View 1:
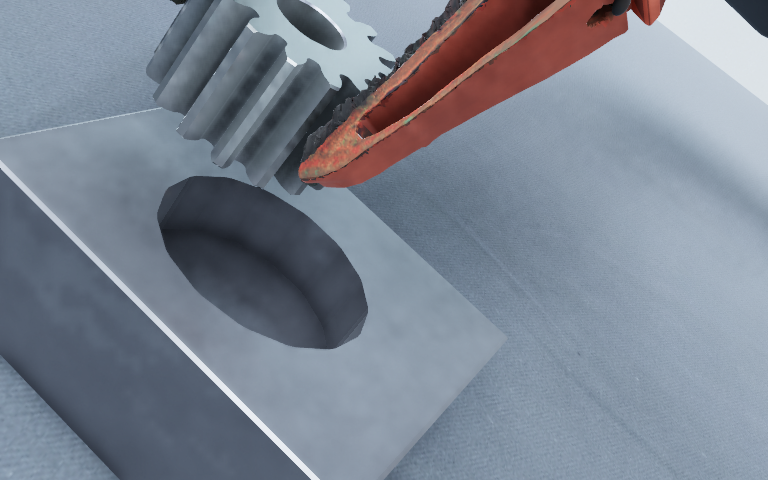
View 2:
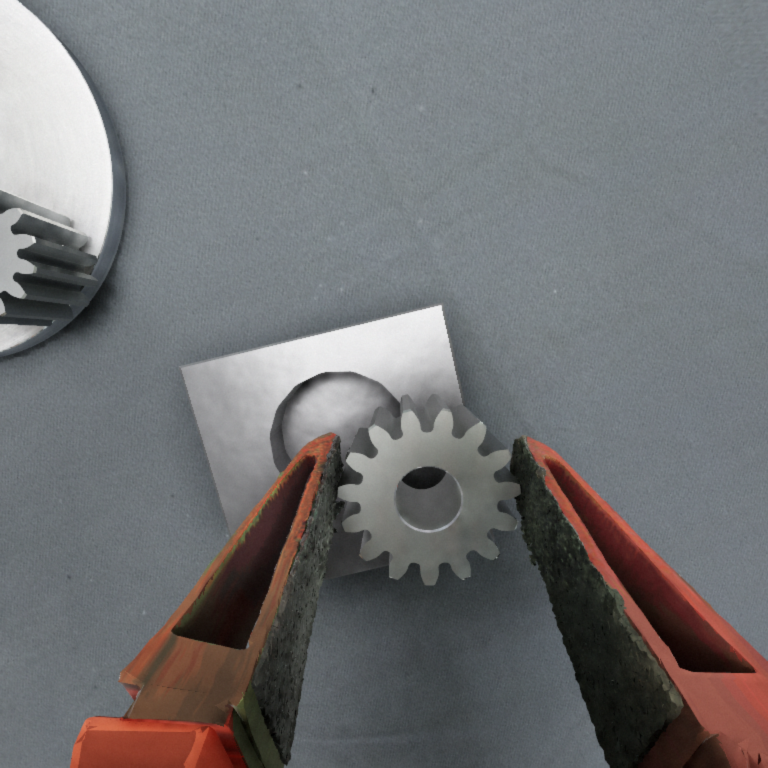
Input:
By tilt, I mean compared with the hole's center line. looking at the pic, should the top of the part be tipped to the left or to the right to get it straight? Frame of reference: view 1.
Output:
left

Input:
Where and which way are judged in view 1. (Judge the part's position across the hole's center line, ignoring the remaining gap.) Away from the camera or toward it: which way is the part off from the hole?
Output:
away

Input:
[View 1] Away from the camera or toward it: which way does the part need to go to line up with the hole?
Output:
toward

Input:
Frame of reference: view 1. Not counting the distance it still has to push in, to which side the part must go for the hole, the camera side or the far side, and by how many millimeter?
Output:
To the camera side, 16.5 mm.

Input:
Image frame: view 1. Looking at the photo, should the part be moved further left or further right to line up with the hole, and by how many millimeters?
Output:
Further right, 19.3 mm

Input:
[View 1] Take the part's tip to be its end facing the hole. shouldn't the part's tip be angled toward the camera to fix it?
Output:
yes

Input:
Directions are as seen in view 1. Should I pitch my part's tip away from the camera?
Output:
No.
